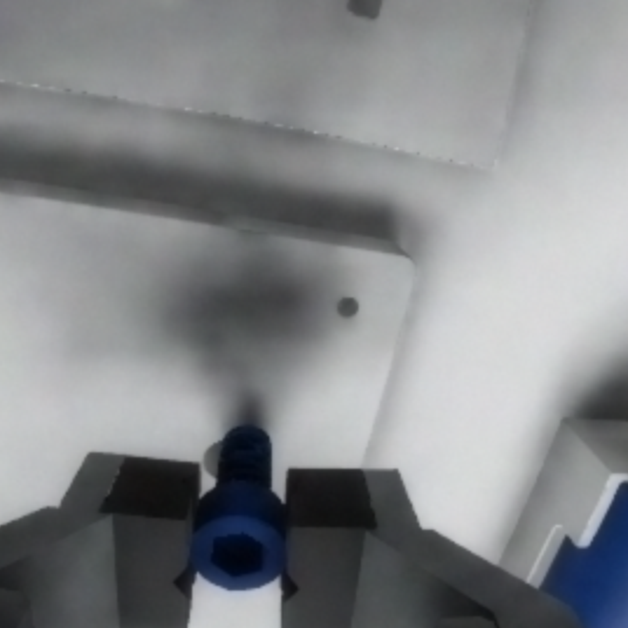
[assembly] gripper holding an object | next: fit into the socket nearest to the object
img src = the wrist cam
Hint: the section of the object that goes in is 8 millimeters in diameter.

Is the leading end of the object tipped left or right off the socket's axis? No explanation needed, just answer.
Right
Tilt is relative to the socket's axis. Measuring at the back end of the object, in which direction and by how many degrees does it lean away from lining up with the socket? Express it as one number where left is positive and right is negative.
+6°
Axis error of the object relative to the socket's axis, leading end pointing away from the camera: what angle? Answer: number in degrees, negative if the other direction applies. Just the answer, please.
4
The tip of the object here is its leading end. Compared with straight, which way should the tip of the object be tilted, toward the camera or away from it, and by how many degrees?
Toward the camera, 4°
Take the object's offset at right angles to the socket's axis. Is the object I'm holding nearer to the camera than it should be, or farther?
It's nearer than it should be.
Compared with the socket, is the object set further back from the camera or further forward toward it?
Further forward
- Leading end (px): (246, 445)
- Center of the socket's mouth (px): (227, 460)
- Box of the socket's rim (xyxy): [203, 440, 251, 480]
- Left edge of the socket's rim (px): (203, 463)
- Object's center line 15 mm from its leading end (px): (242, 496)
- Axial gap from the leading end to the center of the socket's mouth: 3 mm
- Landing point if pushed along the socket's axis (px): (245, 435)
